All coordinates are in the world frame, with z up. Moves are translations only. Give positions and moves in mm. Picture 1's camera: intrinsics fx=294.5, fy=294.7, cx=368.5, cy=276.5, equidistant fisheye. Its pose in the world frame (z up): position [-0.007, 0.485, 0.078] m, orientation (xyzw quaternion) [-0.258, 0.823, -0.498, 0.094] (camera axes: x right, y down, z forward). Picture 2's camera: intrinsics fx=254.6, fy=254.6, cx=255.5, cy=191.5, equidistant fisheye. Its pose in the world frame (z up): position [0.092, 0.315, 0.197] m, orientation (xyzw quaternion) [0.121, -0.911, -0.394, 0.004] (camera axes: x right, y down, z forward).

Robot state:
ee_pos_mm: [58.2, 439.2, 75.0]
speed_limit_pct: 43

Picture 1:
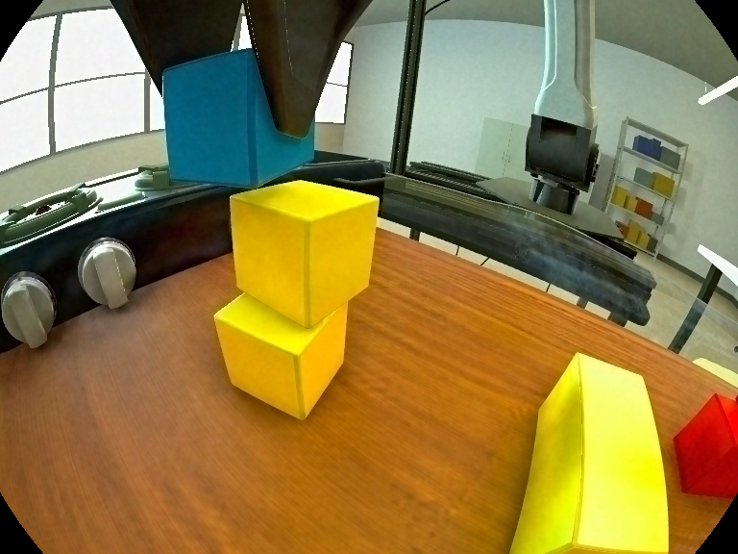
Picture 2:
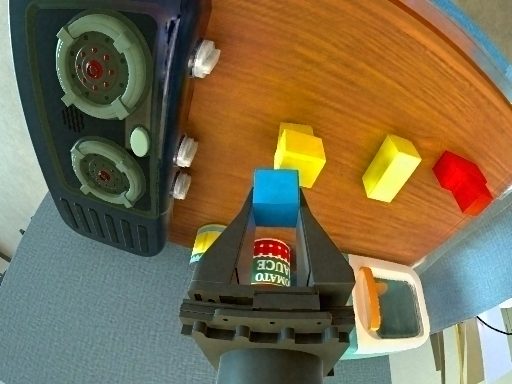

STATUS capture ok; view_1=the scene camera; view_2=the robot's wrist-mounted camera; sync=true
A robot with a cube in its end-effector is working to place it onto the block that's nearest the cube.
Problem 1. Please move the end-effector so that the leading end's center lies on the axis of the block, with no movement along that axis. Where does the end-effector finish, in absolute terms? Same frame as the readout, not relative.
[44.3, 429.5, 75.0]
